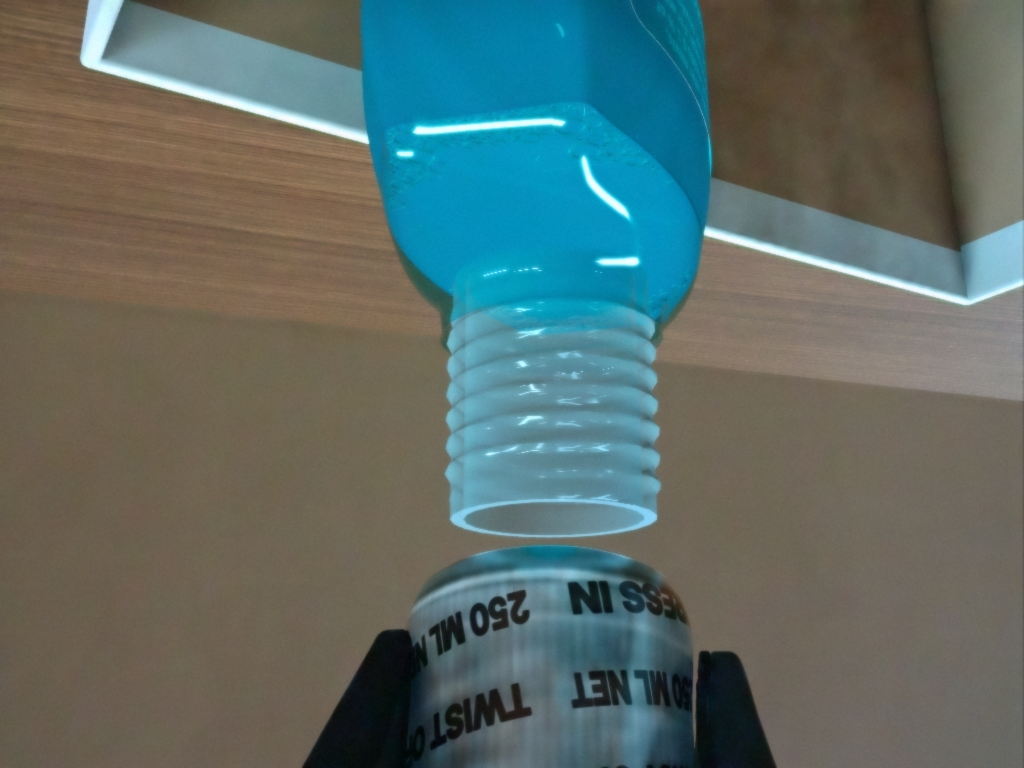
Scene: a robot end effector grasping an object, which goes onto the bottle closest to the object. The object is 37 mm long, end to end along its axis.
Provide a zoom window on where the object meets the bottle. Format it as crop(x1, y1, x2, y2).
crop(380, 408, 740, 768)
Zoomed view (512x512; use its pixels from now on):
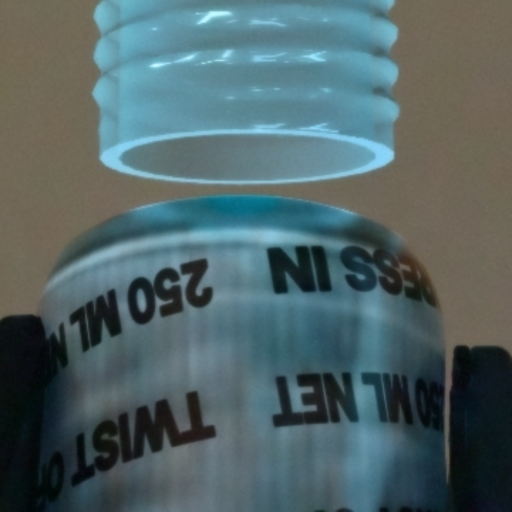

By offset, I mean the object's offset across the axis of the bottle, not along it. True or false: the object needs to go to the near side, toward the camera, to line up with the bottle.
True

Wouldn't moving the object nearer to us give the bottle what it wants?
Yes

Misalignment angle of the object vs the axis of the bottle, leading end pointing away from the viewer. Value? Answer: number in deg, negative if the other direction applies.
16.1

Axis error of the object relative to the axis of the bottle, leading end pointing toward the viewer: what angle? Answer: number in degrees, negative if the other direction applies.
-16.1

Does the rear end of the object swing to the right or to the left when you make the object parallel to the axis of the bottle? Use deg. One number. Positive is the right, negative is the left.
0.3
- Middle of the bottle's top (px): (246, 159)
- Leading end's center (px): (238, 271)
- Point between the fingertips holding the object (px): (238, 407)
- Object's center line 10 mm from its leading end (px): (239, 388)
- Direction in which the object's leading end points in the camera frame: [0.01, -0.83, 0.55]
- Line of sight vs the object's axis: 67.1°
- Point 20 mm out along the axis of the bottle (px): (250, 417)
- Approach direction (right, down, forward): [0.00, -0.95, 0.30]
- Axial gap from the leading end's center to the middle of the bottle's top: 8.0 mm
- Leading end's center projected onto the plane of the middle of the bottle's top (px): (237, 175)
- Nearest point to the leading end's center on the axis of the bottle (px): (248, 259)
